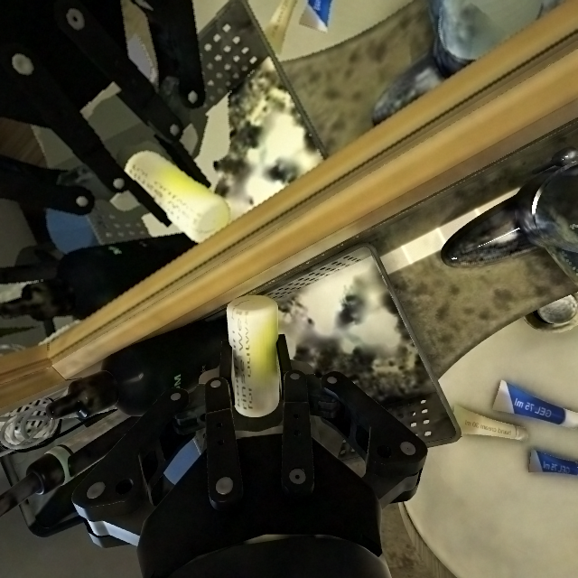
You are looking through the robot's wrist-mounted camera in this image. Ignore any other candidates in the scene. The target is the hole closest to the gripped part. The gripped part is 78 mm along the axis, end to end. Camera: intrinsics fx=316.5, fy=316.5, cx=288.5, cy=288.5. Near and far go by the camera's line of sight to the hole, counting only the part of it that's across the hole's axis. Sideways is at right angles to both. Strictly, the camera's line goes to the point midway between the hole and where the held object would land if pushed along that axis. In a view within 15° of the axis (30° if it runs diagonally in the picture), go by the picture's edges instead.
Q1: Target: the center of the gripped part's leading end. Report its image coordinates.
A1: (256,404)
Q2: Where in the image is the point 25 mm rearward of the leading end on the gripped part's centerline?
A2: (254,374)
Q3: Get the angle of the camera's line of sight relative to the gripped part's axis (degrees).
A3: 49
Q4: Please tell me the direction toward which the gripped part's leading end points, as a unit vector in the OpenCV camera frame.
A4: [0.02, 0.93, 0.36]
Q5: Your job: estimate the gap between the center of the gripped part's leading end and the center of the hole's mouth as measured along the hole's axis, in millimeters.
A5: 14.7
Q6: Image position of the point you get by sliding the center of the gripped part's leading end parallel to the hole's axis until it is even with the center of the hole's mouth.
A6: (266,419)
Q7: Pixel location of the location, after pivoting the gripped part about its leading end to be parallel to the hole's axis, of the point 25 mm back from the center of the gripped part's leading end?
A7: (239,376)
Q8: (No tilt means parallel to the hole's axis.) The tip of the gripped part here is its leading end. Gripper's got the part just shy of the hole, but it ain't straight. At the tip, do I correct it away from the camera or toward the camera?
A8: Toward
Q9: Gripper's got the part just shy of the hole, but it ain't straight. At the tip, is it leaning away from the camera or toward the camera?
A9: Away
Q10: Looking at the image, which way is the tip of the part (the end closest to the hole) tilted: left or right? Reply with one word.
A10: left
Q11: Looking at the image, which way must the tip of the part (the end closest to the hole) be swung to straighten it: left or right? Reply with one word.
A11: right
